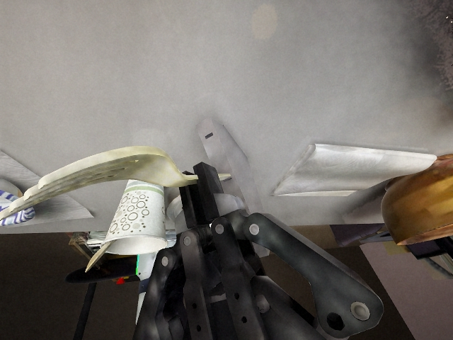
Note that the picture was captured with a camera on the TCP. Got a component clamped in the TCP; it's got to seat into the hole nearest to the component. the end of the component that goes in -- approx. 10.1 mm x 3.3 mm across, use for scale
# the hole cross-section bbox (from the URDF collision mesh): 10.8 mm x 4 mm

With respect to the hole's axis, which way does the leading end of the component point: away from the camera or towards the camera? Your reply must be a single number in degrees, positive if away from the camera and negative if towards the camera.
1

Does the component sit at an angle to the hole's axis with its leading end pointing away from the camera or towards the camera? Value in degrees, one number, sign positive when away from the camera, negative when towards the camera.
1

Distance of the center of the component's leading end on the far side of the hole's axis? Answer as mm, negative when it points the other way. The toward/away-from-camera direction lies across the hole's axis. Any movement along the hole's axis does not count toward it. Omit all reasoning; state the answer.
-4.1

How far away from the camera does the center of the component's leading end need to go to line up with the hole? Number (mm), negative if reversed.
4.1

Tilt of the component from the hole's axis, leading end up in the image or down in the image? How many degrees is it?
down, 1°

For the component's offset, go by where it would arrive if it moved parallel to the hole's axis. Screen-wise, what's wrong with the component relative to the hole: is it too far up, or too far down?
It's too far up on the screen.

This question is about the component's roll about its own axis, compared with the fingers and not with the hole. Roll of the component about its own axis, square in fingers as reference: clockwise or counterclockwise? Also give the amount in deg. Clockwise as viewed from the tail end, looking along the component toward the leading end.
Unclear from this view: somewhere between 19° clockwise and 9° counterclockwise. A closer look or another angle would help.

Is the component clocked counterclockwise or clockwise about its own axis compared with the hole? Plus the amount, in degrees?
Hard to tell from this view: probably between 11° clockwise and 17° counterclockwise. I'd look again from closer, or from another side.
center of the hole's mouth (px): [227, 179]
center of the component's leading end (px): [226, 176]
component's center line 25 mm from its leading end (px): [218, 177]
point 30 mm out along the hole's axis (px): [217, 180]
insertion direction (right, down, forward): [0.33, 0.00, 0.94]
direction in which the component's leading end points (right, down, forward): [0.31, 0.01, 0.95]

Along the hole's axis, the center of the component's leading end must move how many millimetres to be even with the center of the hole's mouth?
Unclear from this far: about 5 to 25 mm. A closer look would settle it.
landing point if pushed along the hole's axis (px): [230, 176]
